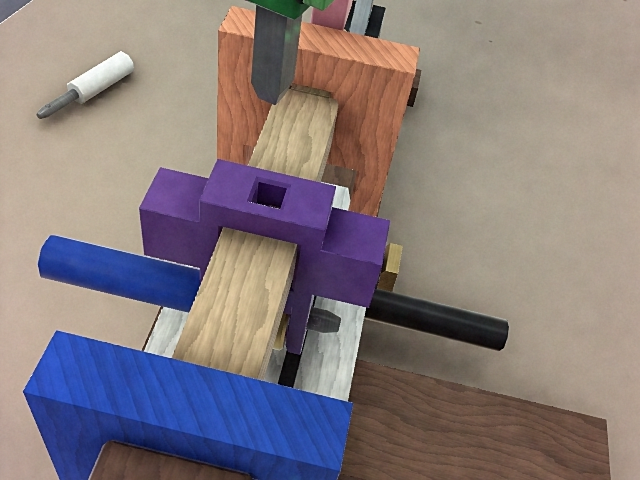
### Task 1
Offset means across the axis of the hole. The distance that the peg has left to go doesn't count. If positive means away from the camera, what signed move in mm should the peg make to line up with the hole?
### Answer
-1.0 mm
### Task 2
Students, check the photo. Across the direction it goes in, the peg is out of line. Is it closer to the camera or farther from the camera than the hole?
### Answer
Farther
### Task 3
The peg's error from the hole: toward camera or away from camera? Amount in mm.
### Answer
Away from camera, 1.0 mm.
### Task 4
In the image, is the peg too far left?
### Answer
Yes
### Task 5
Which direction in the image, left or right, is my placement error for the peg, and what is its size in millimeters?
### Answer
Left, 1.8 mm
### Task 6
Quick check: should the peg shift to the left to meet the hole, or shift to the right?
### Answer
It should shift to the right.
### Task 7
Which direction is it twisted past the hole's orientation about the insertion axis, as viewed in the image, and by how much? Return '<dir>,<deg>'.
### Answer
clockwise,16
